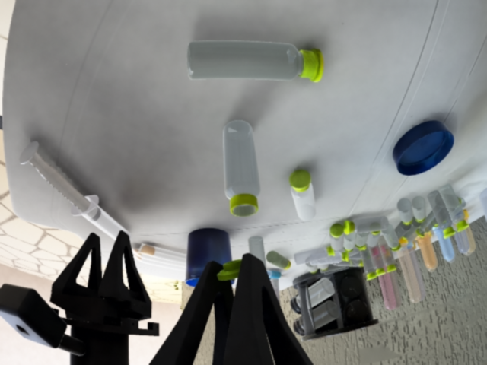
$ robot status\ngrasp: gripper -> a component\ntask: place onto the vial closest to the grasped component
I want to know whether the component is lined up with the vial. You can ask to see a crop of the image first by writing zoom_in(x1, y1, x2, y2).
zoom_in(180, 190, 310, 320)
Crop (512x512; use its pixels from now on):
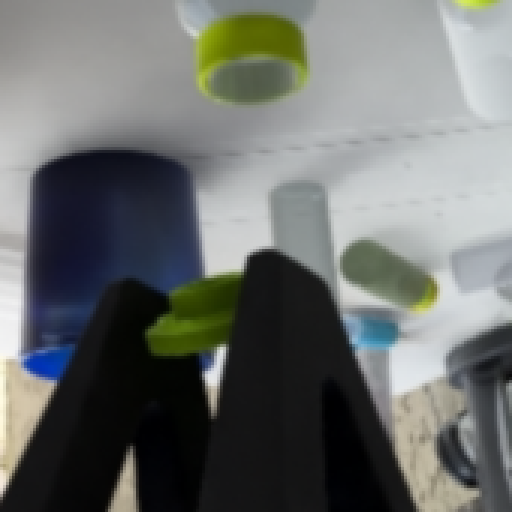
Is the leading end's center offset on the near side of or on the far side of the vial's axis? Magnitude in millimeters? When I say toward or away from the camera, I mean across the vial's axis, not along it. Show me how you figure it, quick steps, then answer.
Leading end at (206, 282), vial at (253, 81)
Gap along the axis ≈ 25.1 mm
Pushed straight on, it lands at (195, 98)
Its miss has a component of 12.8 px to the far side
Scale that way ≈ 3.62 px/mm
Offset = 12.8 / 3.62 = 3.5 mm
Final answer: 3.5 mm to the far side
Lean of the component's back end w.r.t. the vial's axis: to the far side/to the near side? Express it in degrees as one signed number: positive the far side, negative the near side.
24
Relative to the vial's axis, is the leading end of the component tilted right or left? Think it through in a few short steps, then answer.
Leading end at (206, 282)
10 mm back along its center line: (229, 360)
If it were straight, that would be at (212, 363)
The difference has a component of 16.6 px right
At about 8.54 px/mm, that's 16.6 / 8.54 = 1.9 mm
Its back end leans asin(1.9 / 10) = 11° that way, so its leading end points left
Final answer: Left
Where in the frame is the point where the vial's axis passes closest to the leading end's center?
(270, 269)
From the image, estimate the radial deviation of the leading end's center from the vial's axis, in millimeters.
8.4
